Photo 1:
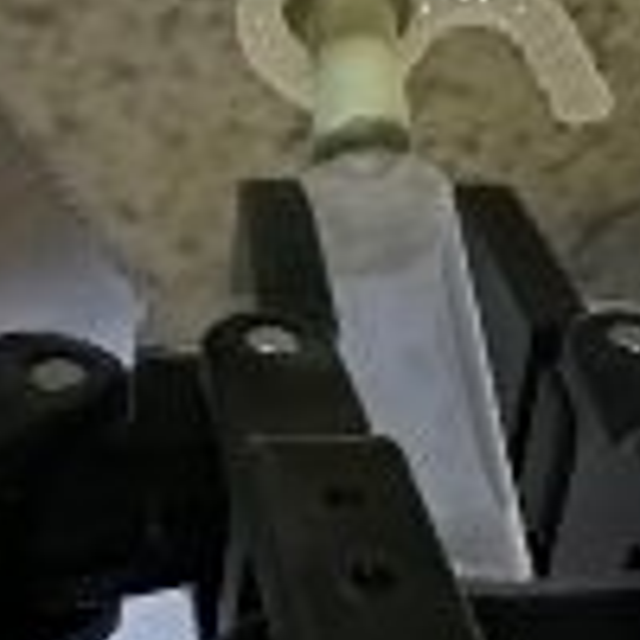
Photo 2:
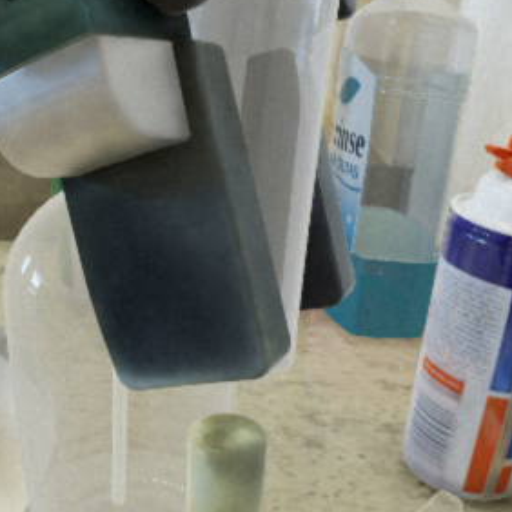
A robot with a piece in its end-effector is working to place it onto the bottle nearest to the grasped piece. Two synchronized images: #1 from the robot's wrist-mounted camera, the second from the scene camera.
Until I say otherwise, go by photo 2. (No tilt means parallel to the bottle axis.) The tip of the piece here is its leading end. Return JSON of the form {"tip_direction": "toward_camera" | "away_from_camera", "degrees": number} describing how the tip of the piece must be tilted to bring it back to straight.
{"tip_direction": "away_from_camera", "degrees": 3.7}
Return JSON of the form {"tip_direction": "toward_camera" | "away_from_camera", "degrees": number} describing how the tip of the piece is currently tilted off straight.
{"tip_direction": "toward_camera", "degrees": 3.7}
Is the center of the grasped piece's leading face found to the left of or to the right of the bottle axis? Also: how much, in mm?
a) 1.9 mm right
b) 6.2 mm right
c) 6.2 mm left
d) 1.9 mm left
d
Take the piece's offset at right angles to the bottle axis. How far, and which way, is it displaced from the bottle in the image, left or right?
1.9 mm left
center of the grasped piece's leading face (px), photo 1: (366,216)
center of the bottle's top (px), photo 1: (364,151)
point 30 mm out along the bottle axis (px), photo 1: (379,334)
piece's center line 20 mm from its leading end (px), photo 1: (387,344)
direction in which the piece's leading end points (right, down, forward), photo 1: [0.00, -0.61, 0.79]
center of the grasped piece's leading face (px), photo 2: (218,350)
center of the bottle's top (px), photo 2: (228,431)
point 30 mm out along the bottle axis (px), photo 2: (241,235)
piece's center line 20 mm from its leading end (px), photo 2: (228,207)
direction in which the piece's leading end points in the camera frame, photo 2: [-0.14, 0.92, 0.37]
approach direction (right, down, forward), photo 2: [-0.15, 0.89, 0.43]
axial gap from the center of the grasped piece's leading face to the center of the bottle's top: 13.3 mm
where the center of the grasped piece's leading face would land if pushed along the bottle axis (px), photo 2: (215,430)
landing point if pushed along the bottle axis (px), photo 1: (359,140)
